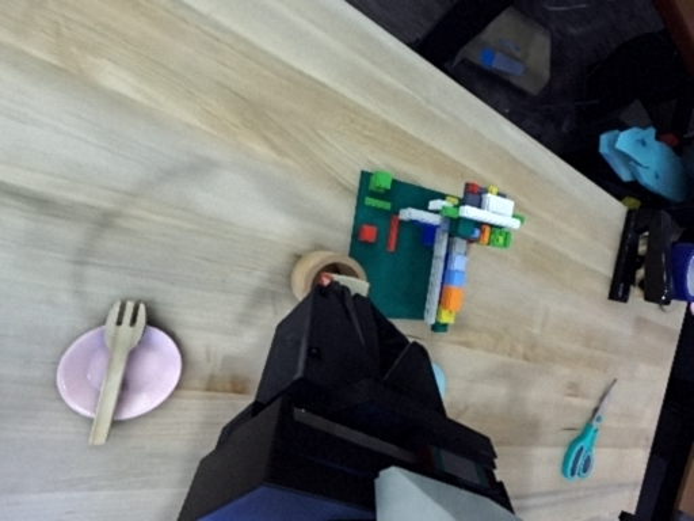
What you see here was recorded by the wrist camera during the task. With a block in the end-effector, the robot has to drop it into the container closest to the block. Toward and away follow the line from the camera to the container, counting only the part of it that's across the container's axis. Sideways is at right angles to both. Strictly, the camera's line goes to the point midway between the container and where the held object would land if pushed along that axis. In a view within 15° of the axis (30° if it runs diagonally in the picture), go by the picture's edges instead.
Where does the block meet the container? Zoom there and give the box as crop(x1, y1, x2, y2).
crop(280, 230, 420, 370)
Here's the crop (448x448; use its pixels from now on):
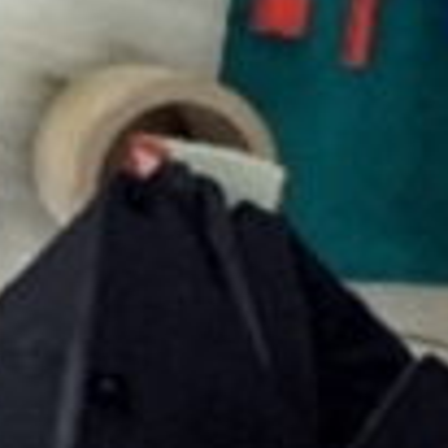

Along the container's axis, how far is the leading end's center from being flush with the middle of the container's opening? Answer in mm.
Unclear at this size: roughly 0 to 5 mm. A closer look would settle it.
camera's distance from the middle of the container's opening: 22.0 cm
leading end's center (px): (175, 196)
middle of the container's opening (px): (180, 186)
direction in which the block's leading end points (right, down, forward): [-0.37, -0.08, 0.93]
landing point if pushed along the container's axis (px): (173, 195)
